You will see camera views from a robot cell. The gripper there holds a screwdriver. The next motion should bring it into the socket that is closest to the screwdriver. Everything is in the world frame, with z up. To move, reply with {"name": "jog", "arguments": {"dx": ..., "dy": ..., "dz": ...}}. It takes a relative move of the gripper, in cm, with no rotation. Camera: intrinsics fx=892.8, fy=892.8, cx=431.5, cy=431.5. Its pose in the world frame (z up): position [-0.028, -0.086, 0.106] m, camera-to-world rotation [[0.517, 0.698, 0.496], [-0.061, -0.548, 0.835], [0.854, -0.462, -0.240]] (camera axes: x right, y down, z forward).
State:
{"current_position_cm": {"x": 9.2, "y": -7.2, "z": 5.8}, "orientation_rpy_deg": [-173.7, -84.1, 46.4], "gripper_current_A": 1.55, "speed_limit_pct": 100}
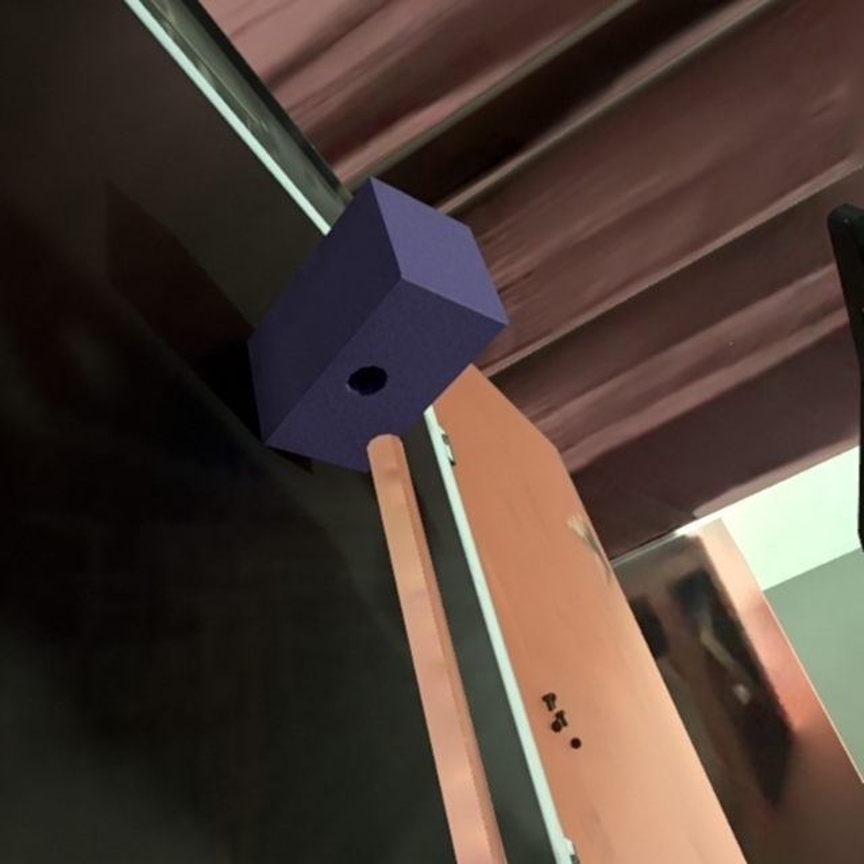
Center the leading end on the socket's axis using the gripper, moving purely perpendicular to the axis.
{"name": "jog", "arguments": {"dx": 0.4, "dy": 0.1, "dz": -0.2}}

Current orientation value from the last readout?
[-173.7, -84.1, 46.4]

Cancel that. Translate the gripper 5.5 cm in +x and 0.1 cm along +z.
{"name": "jog", "arguments": {"dx": 5.5, "dy": 0.0, "dz": 0.1}}
